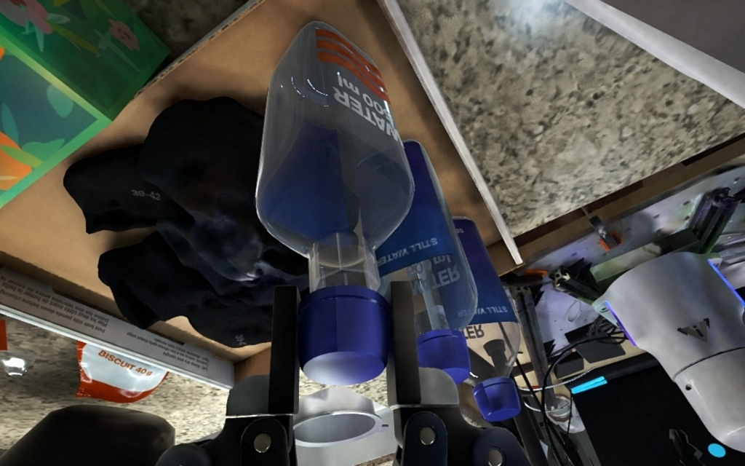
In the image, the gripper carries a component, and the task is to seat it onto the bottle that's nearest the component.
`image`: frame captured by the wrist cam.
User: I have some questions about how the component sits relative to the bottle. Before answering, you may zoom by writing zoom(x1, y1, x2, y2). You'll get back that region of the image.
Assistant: zoom(250, 220, 420, 390)
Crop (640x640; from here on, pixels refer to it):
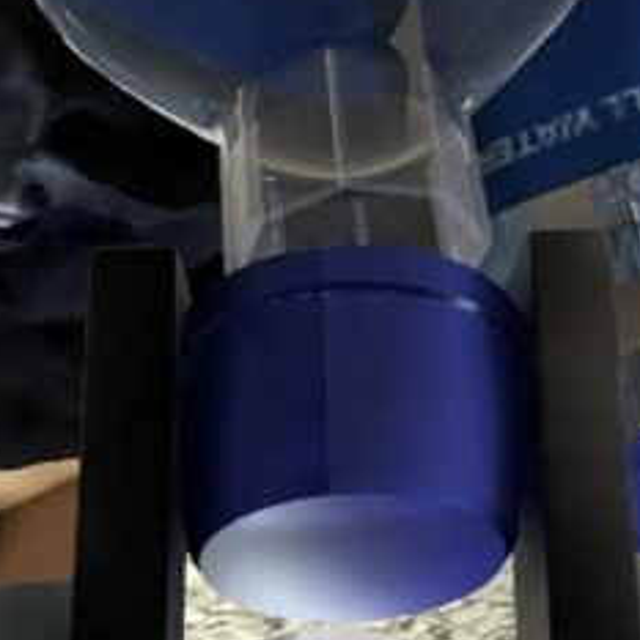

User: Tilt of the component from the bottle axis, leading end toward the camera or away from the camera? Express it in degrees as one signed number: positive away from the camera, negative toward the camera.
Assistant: -0.9

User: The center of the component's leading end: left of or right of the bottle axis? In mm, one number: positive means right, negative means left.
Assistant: -1.6

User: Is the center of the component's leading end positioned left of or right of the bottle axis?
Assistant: Left

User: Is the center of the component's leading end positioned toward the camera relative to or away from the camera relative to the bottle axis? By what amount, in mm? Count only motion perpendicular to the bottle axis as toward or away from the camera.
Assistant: 2.5 mm toward

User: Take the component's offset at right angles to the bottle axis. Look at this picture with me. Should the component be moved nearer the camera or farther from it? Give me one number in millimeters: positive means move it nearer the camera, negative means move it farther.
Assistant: -2.5 mm

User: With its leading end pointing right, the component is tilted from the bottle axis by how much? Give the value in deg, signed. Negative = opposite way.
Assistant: 4.9

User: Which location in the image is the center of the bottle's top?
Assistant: [359, 262]

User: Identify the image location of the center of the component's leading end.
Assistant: [351, 334]

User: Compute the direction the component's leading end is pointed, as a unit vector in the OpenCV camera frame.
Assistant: [-0.06, -0.74, 0.67]

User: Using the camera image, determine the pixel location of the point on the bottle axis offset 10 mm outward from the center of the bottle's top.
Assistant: [370, 350]

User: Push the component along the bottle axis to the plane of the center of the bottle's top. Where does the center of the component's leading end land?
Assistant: [342, 249]

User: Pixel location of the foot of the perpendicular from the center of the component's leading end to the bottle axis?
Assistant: [370, 347]

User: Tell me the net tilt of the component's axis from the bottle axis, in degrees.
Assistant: 4.9
